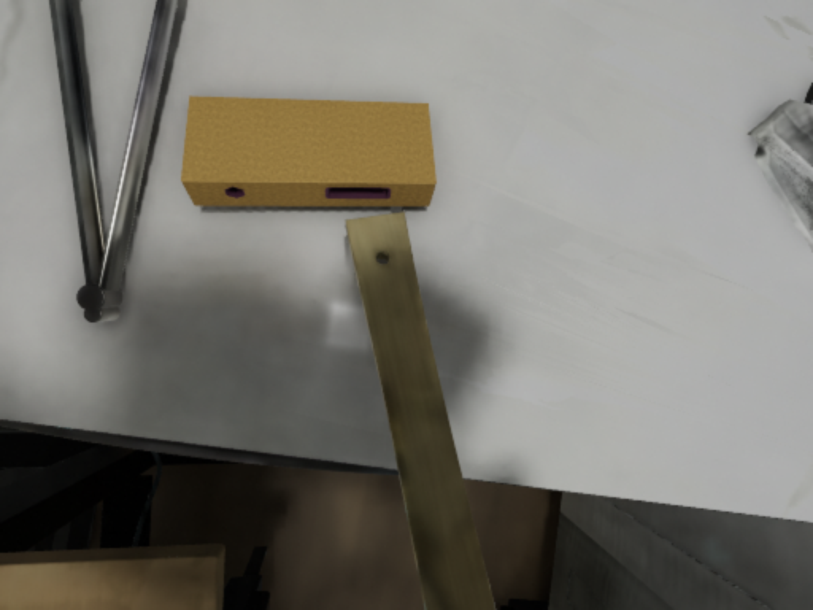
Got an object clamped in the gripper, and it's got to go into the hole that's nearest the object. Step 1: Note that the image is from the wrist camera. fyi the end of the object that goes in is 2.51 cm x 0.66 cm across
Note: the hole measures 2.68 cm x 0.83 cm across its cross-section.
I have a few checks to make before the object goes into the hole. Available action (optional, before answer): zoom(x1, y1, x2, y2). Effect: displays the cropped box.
zoom(270, 150, 590, 470)
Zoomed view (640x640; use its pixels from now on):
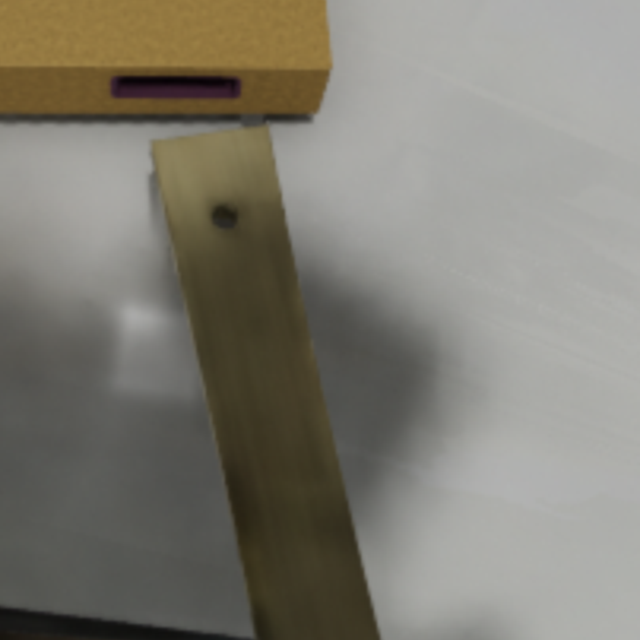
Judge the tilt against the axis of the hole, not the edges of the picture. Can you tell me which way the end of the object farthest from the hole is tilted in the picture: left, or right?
Right
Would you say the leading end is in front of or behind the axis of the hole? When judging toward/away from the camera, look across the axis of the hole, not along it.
in front
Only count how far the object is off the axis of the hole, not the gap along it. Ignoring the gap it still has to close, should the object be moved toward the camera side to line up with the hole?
No
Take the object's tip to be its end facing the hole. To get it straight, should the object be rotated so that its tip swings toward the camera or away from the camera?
Toward the camera
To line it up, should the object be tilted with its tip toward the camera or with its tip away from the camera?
Tilt it 3.9° with its tip toward the camera.
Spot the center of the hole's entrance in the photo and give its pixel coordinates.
(176, 87)
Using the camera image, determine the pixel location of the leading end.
(209, 137)
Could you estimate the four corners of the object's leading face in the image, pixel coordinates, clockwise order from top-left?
(149, 135), (269, 121), (265, 139), (149, 152)
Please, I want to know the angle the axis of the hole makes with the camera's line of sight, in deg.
57.3°
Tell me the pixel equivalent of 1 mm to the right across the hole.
4.5
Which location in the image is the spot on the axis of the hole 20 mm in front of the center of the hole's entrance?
(179, 167)
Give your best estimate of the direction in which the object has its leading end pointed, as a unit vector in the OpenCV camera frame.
[-0.21, -0.90, 0.39]
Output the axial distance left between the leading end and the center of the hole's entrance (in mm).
18.7 mm
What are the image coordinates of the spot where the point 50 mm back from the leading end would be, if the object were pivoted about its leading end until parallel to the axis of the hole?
(221, 367)
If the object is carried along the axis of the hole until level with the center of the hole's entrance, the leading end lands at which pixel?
(205, 60)
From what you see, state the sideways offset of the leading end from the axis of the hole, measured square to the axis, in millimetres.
12.1 mm
